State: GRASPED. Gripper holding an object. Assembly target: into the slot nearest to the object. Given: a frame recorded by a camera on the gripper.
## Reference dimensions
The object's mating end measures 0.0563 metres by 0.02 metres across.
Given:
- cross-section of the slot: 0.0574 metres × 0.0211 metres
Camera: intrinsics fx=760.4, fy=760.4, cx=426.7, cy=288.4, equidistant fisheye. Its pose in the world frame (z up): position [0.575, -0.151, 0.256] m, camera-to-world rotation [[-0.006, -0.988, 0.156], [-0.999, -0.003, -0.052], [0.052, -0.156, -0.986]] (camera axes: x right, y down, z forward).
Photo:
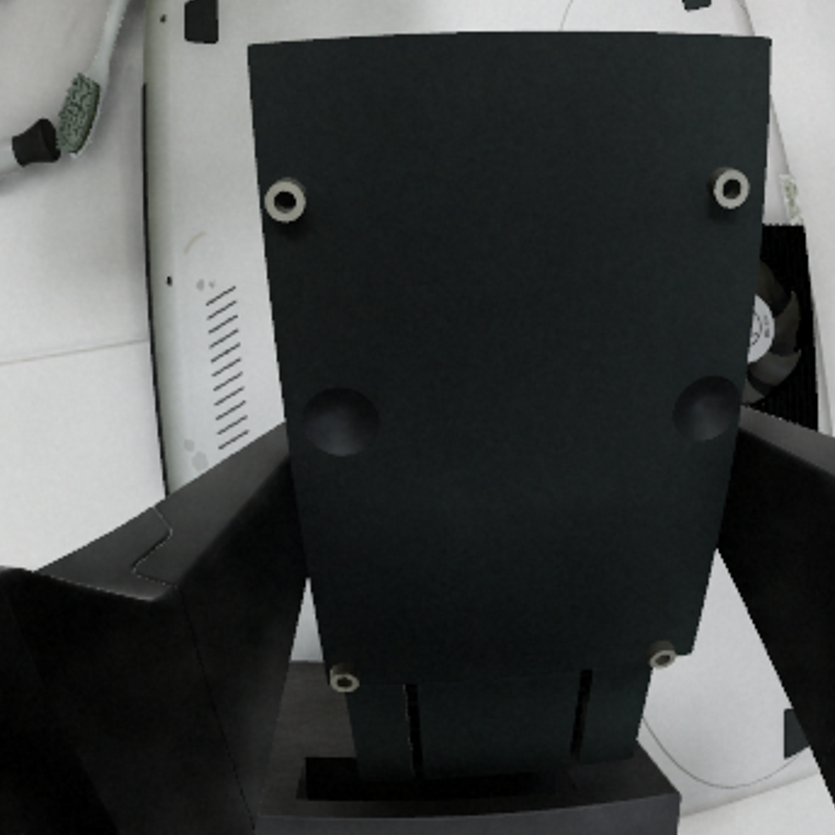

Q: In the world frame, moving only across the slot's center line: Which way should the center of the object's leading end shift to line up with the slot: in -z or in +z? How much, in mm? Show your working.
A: Move right ≈ -12.5 mm, along [0.00, -0.99, 0.10]
Move away from the camera ≈ -2.9 mm, along [0.00, -0.10, -0.99]
z: -12.5 × 0.1 + -2.9 × -0.99 = 1.6 mm
Final answer: 1.6 mm +z
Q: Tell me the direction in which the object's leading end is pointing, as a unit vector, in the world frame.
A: [-0.88, -0.06, -0.47]
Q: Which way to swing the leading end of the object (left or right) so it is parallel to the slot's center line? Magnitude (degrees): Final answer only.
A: 1° left
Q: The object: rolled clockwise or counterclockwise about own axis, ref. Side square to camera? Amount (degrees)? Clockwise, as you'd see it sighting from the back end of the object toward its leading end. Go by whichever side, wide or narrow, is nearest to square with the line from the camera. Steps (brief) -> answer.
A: Across its leading end, its midline runs from (361, 744) to (622, 723)
Square to the camera, that would run from (363, 732) to (624, 735)
So it's rolled about 7° counterclockwise
Final answer: 7° counterclockwise
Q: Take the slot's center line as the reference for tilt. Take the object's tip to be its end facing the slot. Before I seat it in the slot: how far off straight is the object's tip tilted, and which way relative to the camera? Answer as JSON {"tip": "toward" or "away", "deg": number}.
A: {"tip": "away", "deg": 28}
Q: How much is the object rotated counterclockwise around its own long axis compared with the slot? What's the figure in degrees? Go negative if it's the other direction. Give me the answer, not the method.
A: -2
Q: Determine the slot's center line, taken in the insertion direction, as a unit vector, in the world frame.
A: [-1.00, 0.00, 0.00]
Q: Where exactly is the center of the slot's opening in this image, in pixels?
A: (434, 777)
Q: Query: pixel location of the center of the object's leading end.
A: (493, 738)
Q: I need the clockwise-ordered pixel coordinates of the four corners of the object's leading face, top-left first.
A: (363, 710), (612, 690), (632, 758), (360, 781)
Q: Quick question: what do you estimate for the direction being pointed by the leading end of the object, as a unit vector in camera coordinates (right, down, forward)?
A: [0.04, 0.94, 0.33]
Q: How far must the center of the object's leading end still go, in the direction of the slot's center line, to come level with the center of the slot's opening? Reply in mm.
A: 8.5 mm
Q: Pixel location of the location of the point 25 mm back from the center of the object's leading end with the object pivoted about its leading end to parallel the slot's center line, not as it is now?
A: (495, 631)
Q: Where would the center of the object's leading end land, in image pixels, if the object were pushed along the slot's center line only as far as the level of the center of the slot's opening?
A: (493, 771)
